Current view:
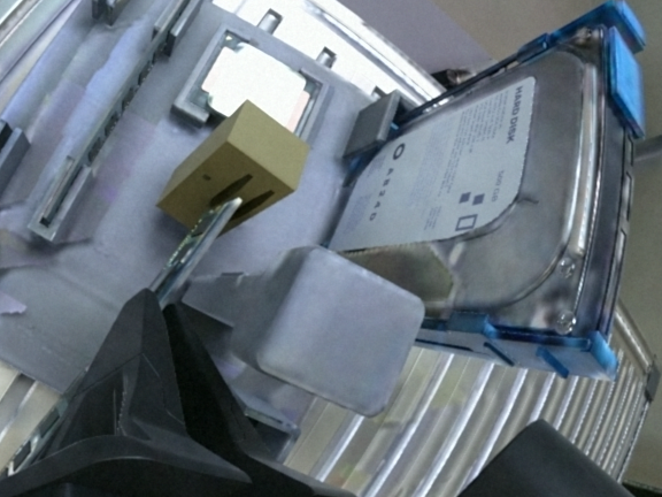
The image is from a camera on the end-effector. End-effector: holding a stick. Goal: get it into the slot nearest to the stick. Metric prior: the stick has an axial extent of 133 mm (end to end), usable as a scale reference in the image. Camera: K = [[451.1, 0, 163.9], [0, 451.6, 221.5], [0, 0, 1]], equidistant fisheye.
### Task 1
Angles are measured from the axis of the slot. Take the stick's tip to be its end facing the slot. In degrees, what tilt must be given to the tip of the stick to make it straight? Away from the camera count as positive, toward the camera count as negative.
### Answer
+9.2°

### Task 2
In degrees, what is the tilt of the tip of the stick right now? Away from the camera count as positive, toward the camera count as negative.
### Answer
-9.2°

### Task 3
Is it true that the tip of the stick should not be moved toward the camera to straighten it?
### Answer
Yes

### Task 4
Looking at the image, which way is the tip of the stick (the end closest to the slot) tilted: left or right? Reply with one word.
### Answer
right

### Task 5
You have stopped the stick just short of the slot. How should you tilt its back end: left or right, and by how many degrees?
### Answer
Right, 12.0°

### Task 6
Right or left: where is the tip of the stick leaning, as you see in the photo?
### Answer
right
